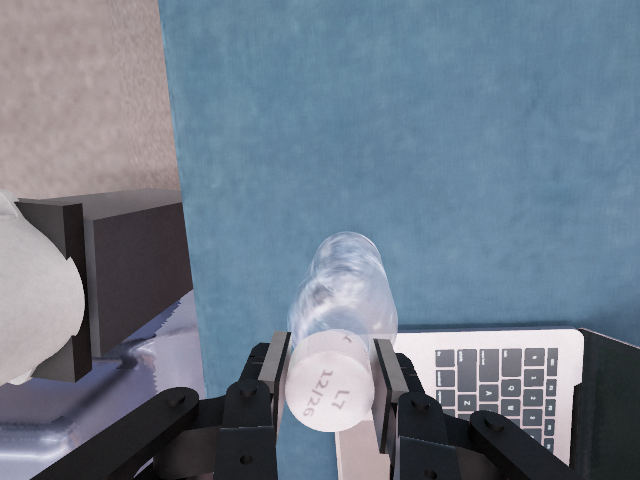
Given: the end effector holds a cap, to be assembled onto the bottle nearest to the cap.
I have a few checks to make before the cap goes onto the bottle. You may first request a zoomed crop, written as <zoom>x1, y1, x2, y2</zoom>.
<zoom>260, 310, 400, 450</zoom>
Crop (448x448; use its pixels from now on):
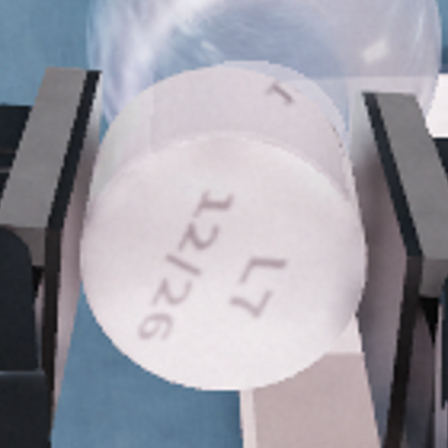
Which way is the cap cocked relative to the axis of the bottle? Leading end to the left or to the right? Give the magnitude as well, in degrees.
left, 4°
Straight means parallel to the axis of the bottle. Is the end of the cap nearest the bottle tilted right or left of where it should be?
left
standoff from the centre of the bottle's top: 10.7 mm
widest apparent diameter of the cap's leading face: 261 px
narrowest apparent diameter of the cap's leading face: 237 px
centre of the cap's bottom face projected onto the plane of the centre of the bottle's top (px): x=228, y=144
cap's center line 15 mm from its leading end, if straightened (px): x=211, y=259
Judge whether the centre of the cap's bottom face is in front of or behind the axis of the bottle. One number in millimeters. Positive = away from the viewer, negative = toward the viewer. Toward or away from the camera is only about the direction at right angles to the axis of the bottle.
-0.4
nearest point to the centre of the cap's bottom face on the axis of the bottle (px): x=245, y=195
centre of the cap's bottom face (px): x=222, y=187
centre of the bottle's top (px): x=250, y=151
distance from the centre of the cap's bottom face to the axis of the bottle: 3.0 mm
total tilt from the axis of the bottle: 4°
